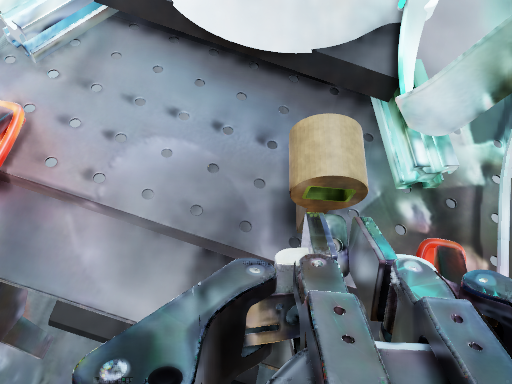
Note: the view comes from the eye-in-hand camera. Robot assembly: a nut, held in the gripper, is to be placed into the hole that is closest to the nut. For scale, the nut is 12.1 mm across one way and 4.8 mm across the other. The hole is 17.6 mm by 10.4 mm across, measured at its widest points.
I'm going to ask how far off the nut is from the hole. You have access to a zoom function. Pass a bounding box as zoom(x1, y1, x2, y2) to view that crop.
zoom(280, 170, 380, 270)
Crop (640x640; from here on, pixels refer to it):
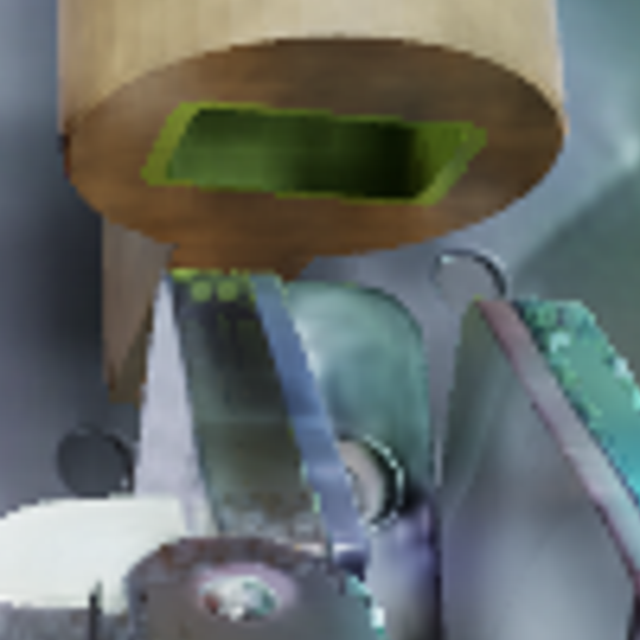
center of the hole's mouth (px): x=311, y=155
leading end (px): x=319, y=291
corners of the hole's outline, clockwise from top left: x=198, y=106, x=471, y=130, x=418, y=202, x=157, y=179
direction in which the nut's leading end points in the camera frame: [0.00, -0.93, 0.37]
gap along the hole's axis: 8.5 mm
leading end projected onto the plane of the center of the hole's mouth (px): x=312, y=171
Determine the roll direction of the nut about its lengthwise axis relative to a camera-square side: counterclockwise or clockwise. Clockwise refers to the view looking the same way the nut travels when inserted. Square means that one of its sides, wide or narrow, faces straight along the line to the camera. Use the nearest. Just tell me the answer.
clockwise
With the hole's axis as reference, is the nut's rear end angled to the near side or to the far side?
far side
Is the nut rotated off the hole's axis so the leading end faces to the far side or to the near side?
near side
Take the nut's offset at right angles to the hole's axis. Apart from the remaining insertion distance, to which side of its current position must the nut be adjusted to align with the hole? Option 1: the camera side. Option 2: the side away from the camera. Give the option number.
1
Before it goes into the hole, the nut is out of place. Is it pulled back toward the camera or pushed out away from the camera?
Pushed out
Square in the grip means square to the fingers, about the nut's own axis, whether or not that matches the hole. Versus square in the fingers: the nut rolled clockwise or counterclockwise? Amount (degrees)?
8.9° clockwise
